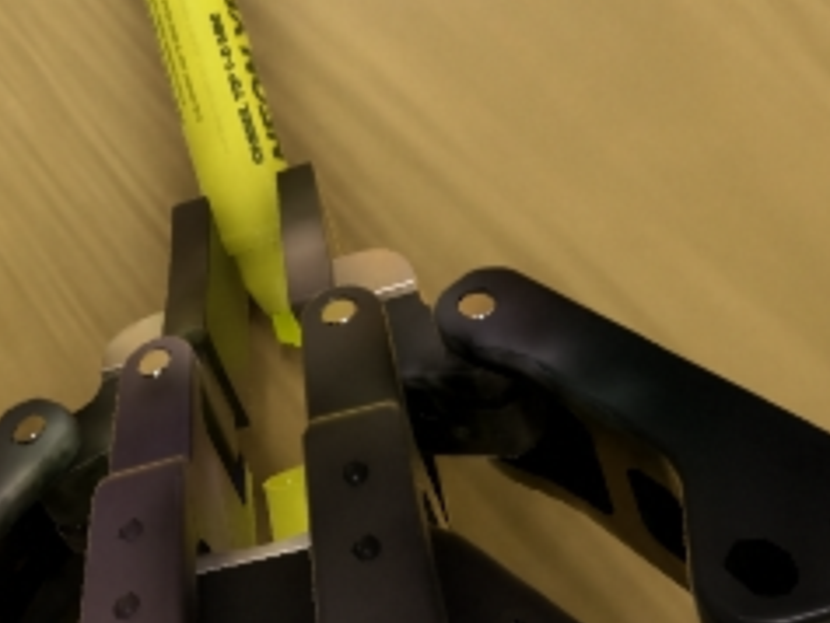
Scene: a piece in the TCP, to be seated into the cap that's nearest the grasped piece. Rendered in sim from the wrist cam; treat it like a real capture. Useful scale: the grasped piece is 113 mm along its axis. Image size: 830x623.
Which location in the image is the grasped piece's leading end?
x=301, y=349
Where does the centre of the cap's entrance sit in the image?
x=304, y=474
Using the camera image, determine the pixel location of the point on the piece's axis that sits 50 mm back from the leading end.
x=221, y=85
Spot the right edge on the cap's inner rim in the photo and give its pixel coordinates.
x=340, y=464
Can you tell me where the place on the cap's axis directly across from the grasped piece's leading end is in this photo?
x=272, y=357
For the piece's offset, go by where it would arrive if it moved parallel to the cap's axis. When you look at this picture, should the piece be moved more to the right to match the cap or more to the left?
left
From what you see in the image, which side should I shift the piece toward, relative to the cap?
The left
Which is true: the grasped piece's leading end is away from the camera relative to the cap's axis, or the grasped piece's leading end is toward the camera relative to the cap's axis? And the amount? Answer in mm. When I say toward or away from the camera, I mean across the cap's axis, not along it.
Hard to tell from this view: somewhere between 3 mm toward and 9 mm away. A closer look or another angle would help.
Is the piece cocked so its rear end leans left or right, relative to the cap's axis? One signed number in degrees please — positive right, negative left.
-1.3
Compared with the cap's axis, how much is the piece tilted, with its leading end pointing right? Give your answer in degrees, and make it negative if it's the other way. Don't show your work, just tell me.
1.3
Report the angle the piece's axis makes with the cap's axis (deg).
3.8 deg
